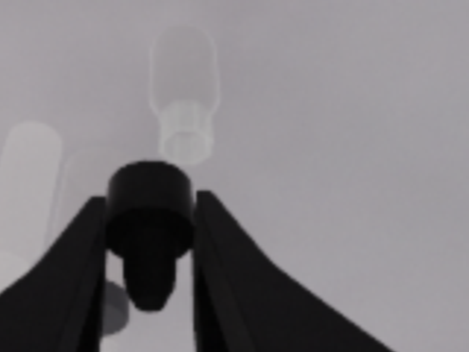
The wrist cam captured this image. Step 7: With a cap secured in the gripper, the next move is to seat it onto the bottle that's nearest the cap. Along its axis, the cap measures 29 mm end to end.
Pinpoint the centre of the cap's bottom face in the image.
(149, 191)
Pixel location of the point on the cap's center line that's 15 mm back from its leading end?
(148, 244)
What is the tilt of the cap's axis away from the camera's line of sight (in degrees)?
45
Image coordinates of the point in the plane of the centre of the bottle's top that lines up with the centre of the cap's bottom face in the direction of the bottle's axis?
(152, 124)
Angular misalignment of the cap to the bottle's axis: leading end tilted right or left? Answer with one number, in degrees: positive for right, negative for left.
-1
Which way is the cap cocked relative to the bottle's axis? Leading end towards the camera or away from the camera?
Away
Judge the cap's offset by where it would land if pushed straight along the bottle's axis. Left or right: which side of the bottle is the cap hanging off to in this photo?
left
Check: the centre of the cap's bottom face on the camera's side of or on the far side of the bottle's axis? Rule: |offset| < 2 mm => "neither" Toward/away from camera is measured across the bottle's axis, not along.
Camera's side
